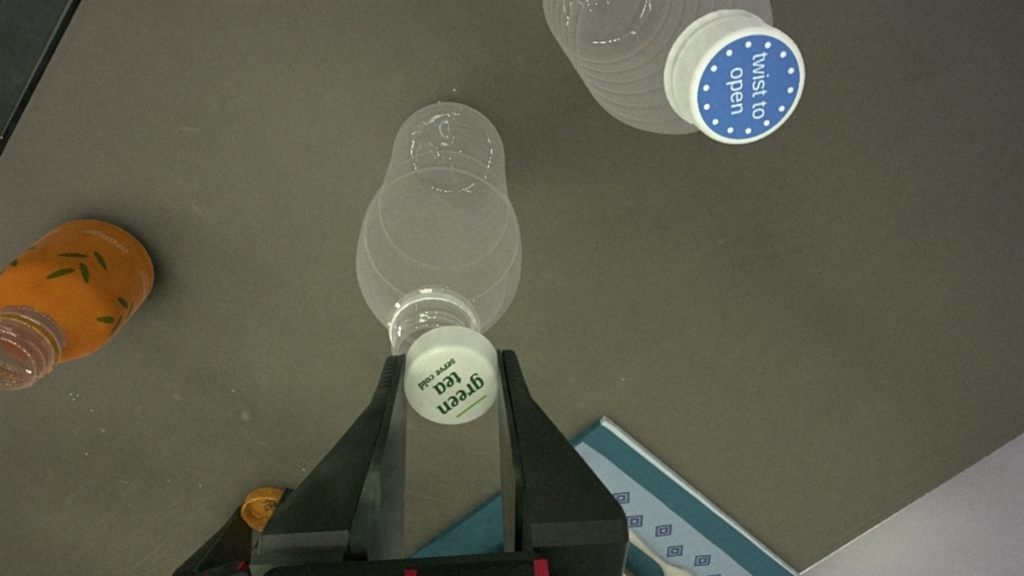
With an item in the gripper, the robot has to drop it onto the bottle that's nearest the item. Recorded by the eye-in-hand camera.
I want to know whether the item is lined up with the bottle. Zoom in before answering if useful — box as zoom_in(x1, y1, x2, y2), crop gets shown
zoom_in(320, 280, 500, 460)
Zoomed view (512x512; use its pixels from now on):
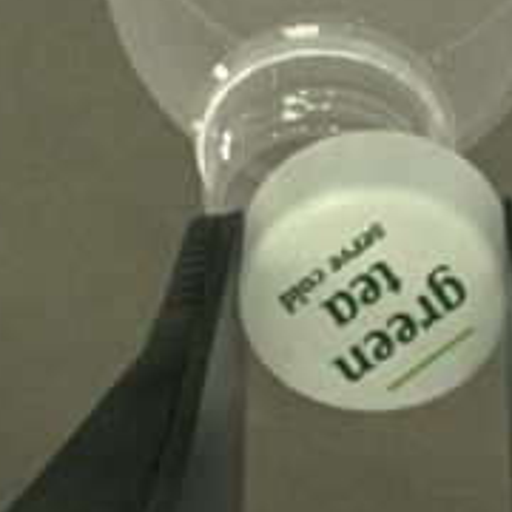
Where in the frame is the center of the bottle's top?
(317, 217)
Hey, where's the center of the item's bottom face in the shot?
(376, 244)
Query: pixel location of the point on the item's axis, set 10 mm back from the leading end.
(375, 293)
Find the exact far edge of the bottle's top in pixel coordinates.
(313, 302)
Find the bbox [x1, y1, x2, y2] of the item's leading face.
[243, 129, 508, 353]
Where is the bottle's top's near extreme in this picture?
(322, 126)
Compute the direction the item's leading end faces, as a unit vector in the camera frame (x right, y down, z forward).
[-0.07, -0.43, 0.90]
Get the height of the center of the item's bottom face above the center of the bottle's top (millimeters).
1
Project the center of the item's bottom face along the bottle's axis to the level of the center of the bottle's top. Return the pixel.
(376, 237)
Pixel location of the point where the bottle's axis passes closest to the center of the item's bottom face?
(317, 223)
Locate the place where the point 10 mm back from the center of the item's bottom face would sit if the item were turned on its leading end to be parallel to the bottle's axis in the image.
(374, 299)
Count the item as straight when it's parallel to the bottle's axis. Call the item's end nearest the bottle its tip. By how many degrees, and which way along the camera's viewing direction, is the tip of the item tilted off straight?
5° away from the camera
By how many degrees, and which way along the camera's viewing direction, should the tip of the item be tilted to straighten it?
5° toward the camera
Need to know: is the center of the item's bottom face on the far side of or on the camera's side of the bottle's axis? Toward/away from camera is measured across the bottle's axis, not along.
Far side
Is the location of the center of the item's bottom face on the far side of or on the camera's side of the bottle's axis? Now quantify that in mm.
3 mm to the far side
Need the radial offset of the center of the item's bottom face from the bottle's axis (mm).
7
